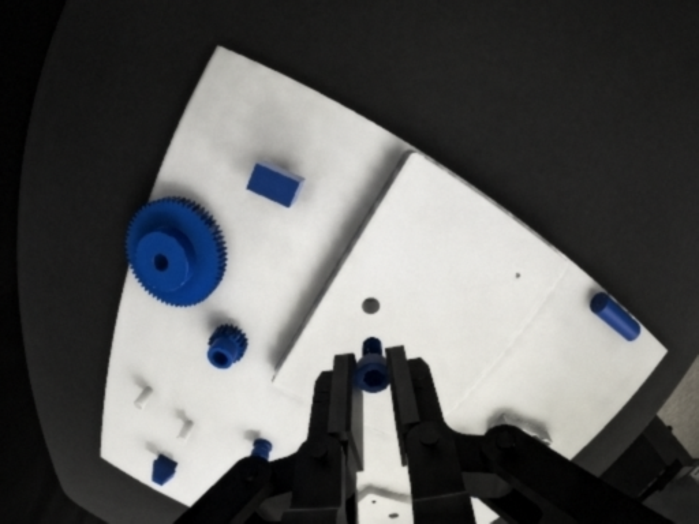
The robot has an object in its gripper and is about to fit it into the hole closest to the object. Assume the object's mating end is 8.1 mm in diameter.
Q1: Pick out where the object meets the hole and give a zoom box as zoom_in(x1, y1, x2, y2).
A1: zoom_in(290, 250, 440, 400)
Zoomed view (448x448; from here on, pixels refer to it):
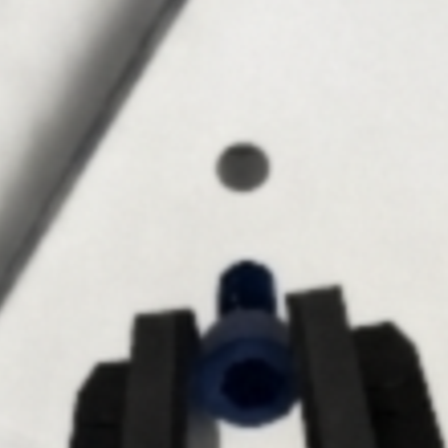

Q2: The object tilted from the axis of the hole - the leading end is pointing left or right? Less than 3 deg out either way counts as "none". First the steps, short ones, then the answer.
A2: Leading end at (246, 285)
20 mm back along its center line: (249, 352)
If it were straight, that would be at (250, 370)
The difference has a component of 0.5 px left
At about 8.05 px/mm, that's 0.5 / 8.05 = 0.1 mm
Its rear end leans asin(0.1 / 20) = 0° that way
Answer: none

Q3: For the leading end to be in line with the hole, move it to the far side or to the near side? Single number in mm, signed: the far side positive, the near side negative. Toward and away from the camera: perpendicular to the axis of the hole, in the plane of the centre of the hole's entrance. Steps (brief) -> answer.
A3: Leading end at (246, 285), hole at (242, 168)
Gap along the axis ≈ 32.8 mm
Pushed straight in, it lands at (240, 181)
Its miss has a component of 12.8 px to the far side
Scale that way ≈ 5.28 px/mm
Offset = 12.8 / 5.28 = 2.4 mm
Answer: -2.4

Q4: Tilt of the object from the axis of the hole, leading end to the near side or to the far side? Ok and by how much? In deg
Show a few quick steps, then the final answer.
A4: If it were straight, the object would be seen about 33° from end-on
It's seen about 25° from end-on
Its rear end leans 33 - 25 = 8° to the near side, so its leading end points to the far side
Answer: far side, 8 deg

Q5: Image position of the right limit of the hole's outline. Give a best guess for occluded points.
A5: (269, 166)

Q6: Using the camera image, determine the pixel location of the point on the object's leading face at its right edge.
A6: (275, 283)

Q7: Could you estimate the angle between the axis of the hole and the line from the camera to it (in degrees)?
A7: 26 deg

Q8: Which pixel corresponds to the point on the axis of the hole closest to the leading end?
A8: (248, 270)
